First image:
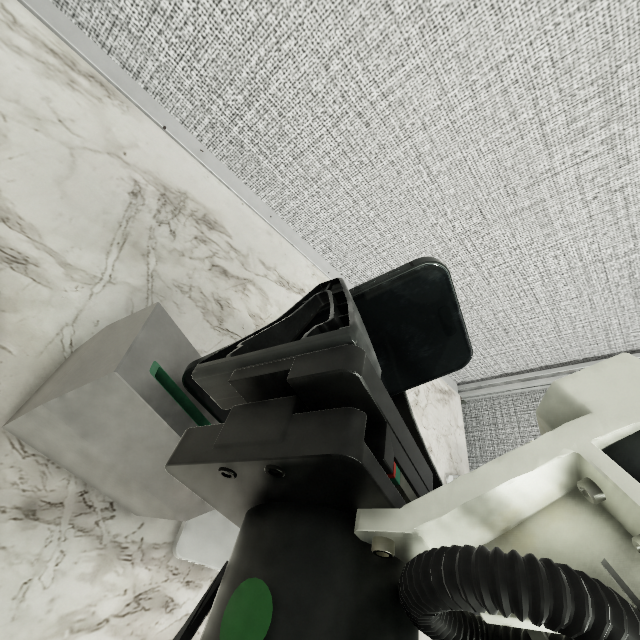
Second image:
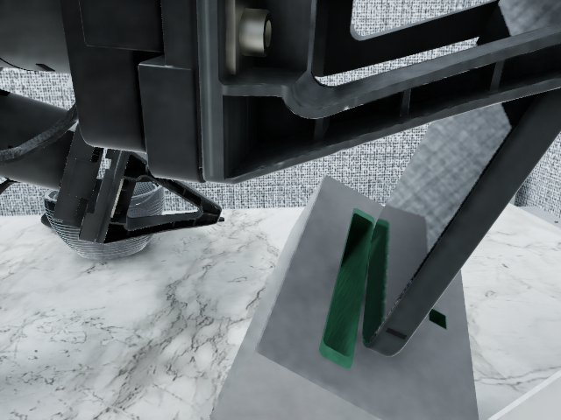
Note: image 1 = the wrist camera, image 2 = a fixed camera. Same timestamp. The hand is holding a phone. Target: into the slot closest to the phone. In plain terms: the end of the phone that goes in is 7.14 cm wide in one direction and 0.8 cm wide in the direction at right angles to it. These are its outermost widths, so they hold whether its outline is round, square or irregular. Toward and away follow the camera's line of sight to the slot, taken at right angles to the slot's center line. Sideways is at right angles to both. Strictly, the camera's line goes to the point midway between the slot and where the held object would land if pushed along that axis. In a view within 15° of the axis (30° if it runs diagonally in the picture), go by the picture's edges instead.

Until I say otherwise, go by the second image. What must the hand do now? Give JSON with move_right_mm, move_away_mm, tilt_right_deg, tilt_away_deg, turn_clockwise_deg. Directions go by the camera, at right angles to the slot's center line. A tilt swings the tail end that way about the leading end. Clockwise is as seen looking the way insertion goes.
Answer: {"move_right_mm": -9.2, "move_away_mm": 5.2, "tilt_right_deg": 6, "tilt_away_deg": -2, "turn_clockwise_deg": 1}
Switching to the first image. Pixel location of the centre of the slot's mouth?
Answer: (197, 417)
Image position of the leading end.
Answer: (214, 413)
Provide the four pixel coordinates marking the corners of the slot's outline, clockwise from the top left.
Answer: (159, 365), (232, 448), (231, 461), (154, 376)
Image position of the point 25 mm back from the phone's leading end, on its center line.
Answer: (251, 397)
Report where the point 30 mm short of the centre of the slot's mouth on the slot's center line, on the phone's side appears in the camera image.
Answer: (246, 395)
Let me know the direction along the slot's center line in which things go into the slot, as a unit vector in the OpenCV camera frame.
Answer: [-0.91, 0.40, 0.07]
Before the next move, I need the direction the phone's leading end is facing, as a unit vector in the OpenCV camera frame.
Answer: [-0.90, 0.41, 0.18]
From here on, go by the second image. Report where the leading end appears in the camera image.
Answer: (376, 287)
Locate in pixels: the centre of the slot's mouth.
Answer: (352, 271)
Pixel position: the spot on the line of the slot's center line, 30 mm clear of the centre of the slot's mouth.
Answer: (401, 208)
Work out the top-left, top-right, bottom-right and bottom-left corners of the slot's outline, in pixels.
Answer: (353, 212), (373, 222), (351, 359), (322, 343)
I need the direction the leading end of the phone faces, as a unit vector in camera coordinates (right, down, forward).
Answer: [-0.34, 0.80, 0.50]
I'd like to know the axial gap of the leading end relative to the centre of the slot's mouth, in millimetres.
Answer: 4.6
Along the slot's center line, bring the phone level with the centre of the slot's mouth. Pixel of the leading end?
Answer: (368, 296)
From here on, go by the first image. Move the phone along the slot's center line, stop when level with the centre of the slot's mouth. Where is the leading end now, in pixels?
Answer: (207, 416)
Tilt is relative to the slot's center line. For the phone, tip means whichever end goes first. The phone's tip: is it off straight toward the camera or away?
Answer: Away, by 6.7°.
